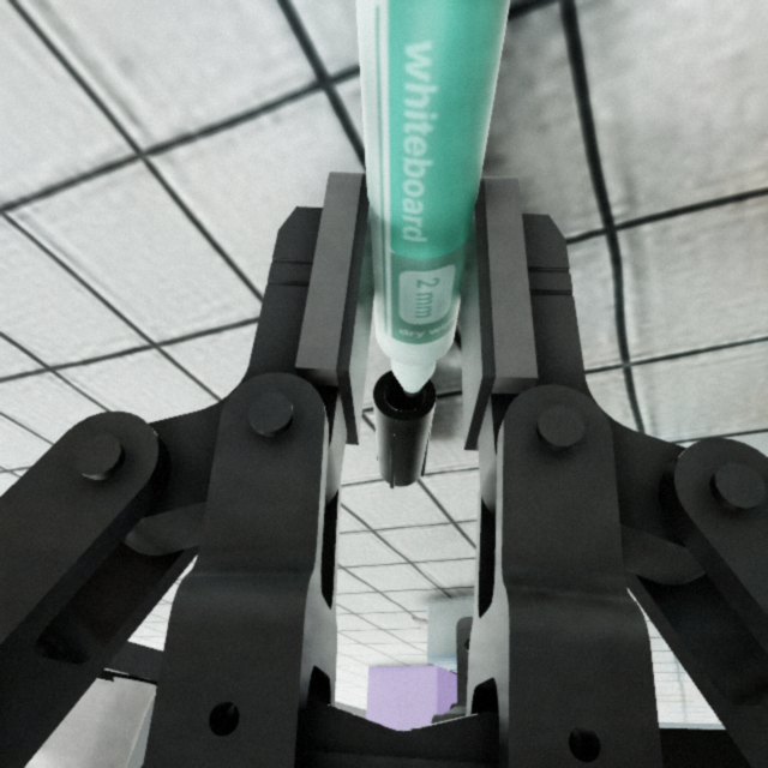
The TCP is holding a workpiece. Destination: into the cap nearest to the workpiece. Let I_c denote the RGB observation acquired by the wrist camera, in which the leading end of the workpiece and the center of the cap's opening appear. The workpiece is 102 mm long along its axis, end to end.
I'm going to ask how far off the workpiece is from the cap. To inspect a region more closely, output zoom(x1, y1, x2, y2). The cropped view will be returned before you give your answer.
zoom(320, 320, 480, 480)
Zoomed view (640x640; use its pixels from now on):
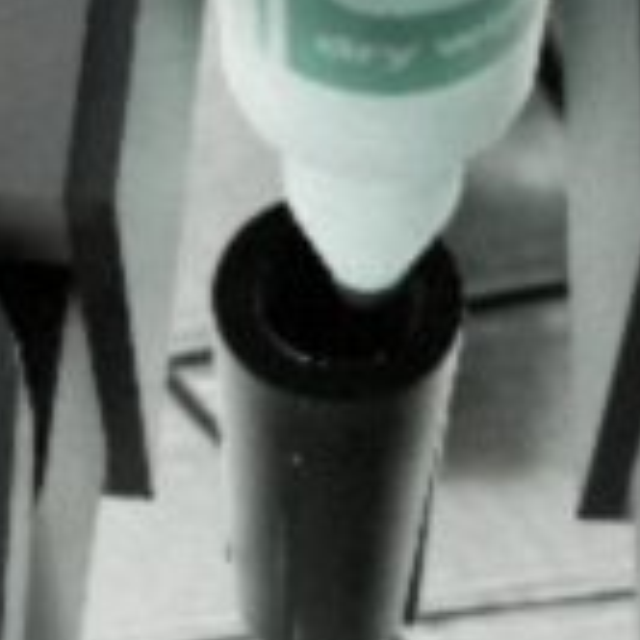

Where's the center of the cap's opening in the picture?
[338, 292]

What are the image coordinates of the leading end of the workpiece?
[366, 278]

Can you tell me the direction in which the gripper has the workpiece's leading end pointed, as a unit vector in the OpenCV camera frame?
[0.02, 0.44, 0.90]

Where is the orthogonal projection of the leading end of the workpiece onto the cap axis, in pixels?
[339, 272]

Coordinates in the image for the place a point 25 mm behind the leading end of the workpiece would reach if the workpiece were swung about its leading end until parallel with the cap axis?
[386, 18]

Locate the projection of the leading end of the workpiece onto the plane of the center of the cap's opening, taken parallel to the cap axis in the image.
[365, 297]

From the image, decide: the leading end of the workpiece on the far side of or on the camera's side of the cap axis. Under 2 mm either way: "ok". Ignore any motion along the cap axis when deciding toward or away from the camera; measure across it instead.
ok

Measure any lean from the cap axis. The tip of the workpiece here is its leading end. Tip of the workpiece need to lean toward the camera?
Yes

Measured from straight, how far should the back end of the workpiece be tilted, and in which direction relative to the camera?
7°, away from the camera
